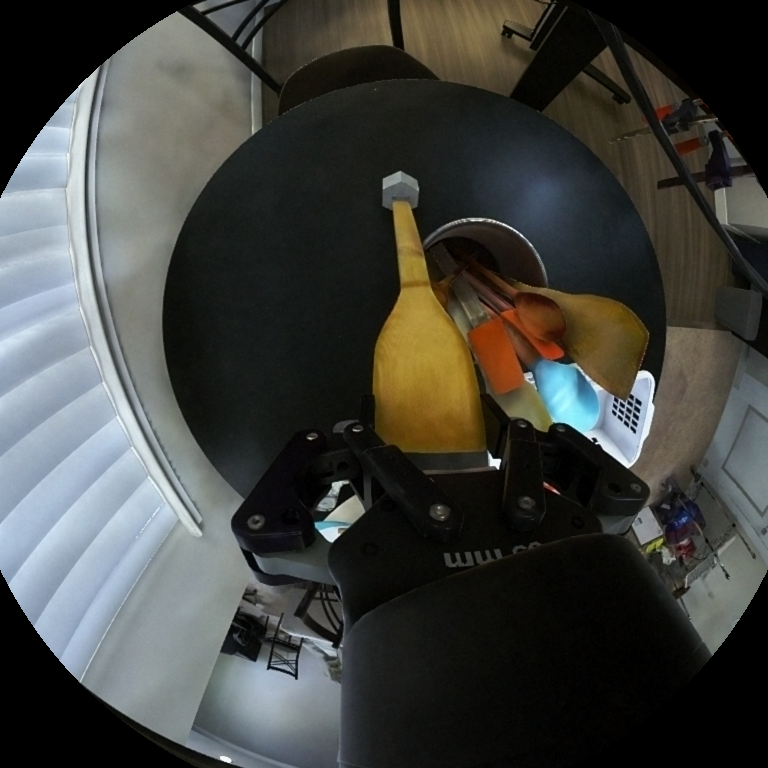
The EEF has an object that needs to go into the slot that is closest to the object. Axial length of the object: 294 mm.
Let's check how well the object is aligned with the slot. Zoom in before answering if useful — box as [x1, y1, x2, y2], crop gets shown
[350, 140, 450, 240]
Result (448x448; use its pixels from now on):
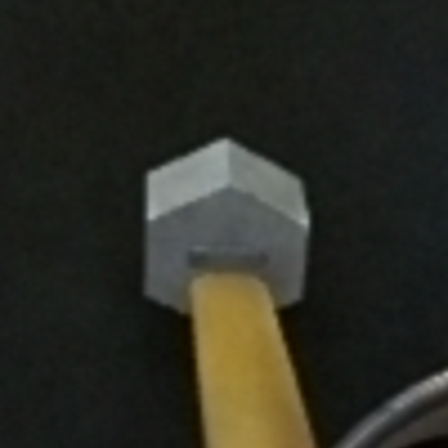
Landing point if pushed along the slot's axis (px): (225, 259)
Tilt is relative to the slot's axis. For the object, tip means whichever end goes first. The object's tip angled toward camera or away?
away
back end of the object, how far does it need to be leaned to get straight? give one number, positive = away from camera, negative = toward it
+8°
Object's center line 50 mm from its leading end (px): (240, 360)
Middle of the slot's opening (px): (225, 259)
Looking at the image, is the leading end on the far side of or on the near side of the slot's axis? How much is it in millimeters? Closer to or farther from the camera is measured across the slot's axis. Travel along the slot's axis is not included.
Near side, 0.3 mm
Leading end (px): (227, 281)
